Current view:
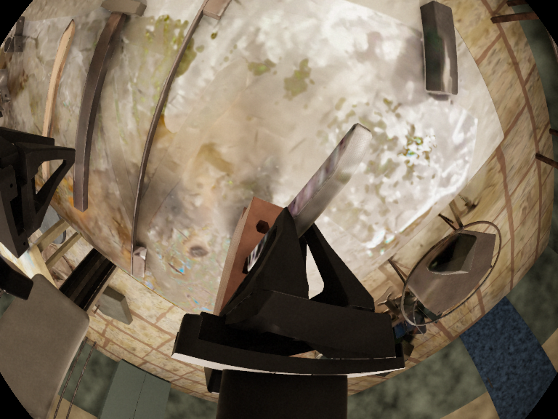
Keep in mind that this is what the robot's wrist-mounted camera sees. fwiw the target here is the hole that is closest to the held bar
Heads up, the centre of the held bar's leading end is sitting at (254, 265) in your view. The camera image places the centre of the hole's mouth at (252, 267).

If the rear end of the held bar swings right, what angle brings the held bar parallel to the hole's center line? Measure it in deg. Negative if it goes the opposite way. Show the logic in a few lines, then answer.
Leading end at (254, 265)
50 mm back along its center line: (278, 238)
If it were straight, that would be at (274, 248)
The difference has a component of 4.7 px right
At about 1.31 px/mm, that's 4.7 / 1.31 = 3.6 mm
Its rear end leans asin(3.6 / 50) = 4° that way, so its leading end points left
Answer: -4
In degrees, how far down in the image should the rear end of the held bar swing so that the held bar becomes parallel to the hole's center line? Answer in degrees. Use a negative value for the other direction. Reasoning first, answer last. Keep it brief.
Leading end at (254, 265)
50 mm back along its center line: (278, 238)
If it were straight, that would be at (274, 248)
The difference has a component of 10.8 px up in the image
At about 1.29 px/mm, that's 10.8 / 1.29 = 8.4 mm
Its rear end leans asin(8.4 / 50) = 10° that way, so its leading end points down in the image
Answer: 10
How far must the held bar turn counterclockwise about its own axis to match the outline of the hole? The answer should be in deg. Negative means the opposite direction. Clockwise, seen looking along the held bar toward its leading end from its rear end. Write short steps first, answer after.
Across its leading end, its midline runs from (247, 264) to (262, 266)
Matched to the hole, that would run from (247, 262) to (262, 267)
So it's rolled about 11° counterclockwise
Answer: -11
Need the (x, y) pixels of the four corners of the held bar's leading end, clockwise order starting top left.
(247, 256), (262, 259), (262, 274), (247, 272)
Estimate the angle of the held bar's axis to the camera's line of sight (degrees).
32 degrees
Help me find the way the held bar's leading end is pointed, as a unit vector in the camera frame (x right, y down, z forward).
[-0.43, 0.59, 0.69]
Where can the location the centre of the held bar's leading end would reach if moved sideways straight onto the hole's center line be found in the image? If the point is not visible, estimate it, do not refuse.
(253, 266)
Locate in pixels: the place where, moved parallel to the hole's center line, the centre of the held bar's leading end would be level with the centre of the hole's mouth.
(253, 266)
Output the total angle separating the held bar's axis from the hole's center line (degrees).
11 degrees
